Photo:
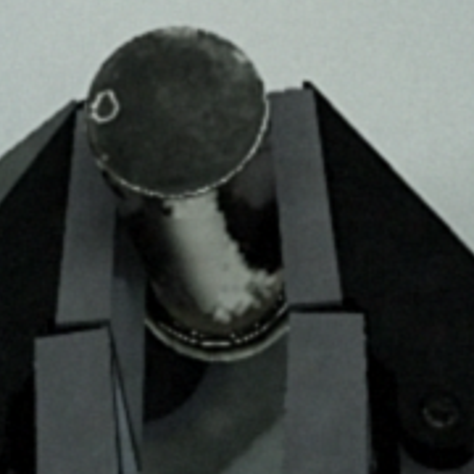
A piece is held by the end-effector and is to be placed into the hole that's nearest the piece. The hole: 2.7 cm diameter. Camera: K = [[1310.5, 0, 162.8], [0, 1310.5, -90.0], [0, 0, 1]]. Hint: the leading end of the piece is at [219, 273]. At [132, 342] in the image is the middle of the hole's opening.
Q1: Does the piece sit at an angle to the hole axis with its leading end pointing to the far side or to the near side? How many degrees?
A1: 4° to the far side
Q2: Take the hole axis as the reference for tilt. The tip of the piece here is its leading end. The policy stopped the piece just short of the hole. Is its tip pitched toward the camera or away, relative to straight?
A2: Its tip is pitched away from the camera.
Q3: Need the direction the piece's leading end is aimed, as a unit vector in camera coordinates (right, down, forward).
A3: [0.11, 0.51, 0.85]
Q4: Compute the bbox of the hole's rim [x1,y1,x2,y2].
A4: [55, 265, 211, 424]
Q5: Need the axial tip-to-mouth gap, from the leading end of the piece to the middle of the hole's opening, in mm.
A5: 33.4
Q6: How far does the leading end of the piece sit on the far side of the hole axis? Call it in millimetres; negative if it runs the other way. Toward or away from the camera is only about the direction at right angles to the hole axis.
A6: -6.2
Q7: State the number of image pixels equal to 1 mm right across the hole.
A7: 5.9
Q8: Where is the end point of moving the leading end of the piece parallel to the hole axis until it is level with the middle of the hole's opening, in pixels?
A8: [236, 340]
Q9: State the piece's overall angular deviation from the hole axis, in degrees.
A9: 4
